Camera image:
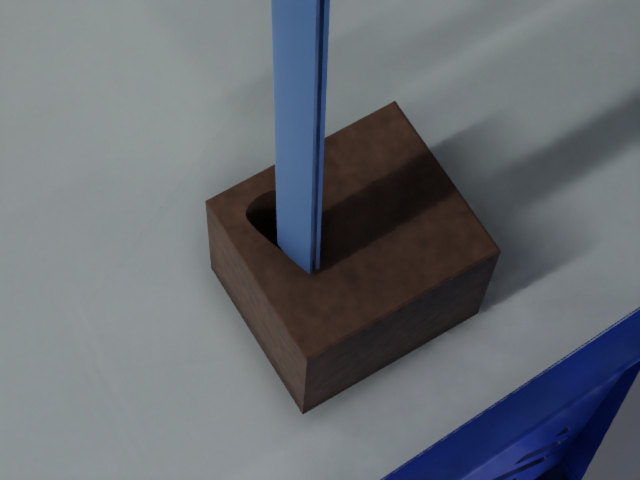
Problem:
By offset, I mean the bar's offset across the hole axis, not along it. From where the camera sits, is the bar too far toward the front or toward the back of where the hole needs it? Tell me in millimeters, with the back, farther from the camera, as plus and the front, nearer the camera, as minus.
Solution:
-7.7 mm

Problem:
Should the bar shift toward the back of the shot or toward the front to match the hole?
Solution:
Toward the back

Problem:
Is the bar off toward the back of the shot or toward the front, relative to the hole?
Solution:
Toward the front

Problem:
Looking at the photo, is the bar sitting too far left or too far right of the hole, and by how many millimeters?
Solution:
Too far right, 4.8 mm

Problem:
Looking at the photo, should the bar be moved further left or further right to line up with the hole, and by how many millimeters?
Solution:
Further left, 4.8 mm

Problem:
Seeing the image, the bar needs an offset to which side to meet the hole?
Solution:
The left
